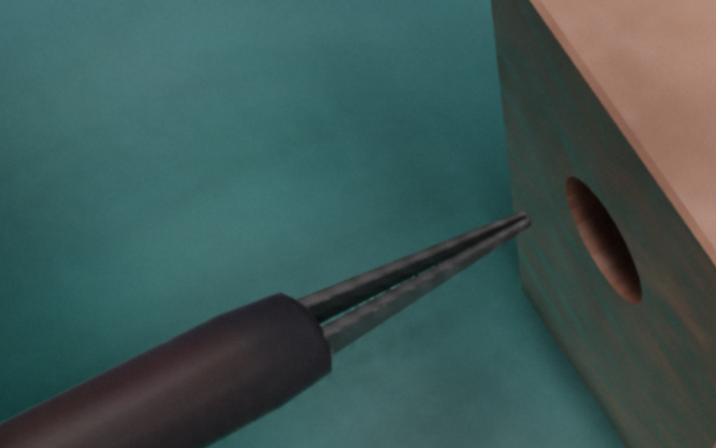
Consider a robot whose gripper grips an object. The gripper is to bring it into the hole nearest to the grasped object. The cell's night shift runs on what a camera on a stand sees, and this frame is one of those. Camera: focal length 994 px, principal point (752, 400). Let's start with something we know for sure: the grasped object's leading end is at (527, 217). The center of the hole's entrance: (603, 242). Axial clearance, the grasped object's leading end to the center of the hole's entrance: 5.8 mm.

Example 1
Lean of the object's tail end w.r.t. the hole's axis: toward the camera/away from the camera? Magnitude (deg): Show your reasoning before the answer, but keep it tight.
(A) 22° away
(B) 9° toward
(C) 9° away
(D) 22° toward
If it were straight, the object would be seen about 78° from end-on
It's seen about 69° from end-on
Its tail end leans 78 - 69 = 9° toward the camera, so its leading end points away from the camera
Answer: B
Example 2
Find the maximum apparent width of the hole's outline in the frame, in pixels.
145 px
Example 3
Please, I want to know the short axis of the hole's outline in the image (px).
37 px
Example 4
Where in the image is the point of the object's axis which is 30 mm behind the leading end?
(226, 374)
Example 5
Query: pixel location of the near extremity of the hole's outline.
(621, 234)
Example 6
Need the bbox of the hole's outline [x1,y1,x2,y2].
[565, 176, 641, 304]
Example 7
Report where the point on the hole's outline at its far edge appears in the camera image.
(587, 248)
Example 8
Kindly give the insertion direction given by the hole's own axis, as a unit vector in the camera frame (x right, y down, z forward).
[0.81, -0.50, 0.31]
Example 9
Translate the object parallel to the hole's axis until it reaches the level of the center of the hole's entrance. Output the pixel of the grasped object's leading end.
(579, 191)
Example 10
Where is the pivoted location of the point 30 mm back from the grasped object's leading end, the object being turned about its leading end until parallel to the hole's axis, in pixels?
(225, 371)
